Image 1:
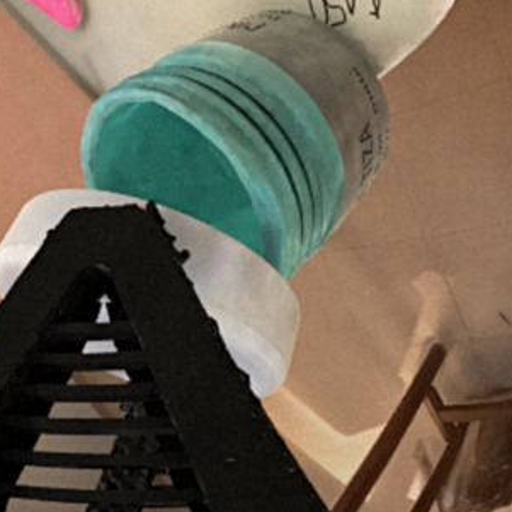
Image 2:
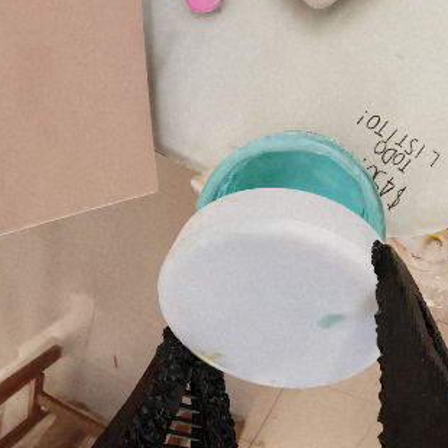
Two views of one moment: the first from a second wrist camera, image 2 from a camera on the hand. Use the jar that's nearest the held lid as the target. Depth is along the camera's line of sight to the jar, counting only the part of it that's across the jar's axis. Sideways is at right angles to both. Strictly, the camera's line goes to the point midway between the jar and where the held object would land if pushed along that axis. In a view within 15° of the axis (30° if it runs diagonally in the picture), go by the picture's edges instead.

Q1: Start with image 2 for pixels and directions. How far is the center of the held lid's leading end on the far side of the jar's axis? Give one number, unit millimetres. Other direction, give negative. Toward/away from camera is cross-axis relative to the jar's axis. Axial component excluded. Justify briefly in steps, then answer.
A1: Image 2: leading end at (281, 284), jar at (288, 235)
Image 1: leading end at (153, 284), jar at (166, 211)
Let g be the gap along the axis, d the offset away from image 2's camera, and s the offset to the right in image 2
s ≈ 2.7 mm
In image 2 it looks 14.8 mm out along the axis: 0.23 g + 0.97 d - 0.04 s = 14.8
In image 1 it looks 12.9 mm out along the axis: 0.83 g + 0.07 d - 0.56 s = 12.9
Solving: g = 16.4 mm, d = 11.5 mm
=> 11.5

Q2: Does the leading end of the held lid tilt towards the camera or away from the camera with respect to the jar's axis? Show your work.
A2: Leading end at (281, 284)
10 mm back along its center line: (276, 308)
If it were straight, that would be at (278, 296)
The difference has a component of 13.2 px away from the camera
At about 3.22 px/mm, that's 13.2 / 3.22 = 4.1 mm
Its tail end leans asin(4.1 / 10) = 24° that way, so its leading end points towards the camera
=> Towards

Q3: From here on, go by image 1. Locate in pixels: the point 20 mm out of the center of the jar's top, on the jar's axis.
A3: (109, 254)

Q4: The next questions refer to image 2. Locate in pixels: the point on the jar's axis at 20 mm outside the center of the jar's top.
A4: (282, 250)

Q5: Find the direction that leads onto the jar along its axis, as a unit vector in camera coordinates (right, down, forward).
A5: [0.20, -0.12, 0.97]

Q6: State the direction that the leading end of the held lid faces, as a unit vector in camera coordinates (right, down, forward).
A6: [0.23, -0.52, 0.82]

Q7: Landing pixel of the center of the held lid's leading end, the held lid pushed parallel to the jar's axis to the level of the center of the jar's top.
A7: (286, 268)

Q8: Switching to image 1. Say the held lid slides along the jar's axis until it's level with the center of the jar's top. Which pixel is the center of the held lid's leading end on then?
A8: (197, 246)
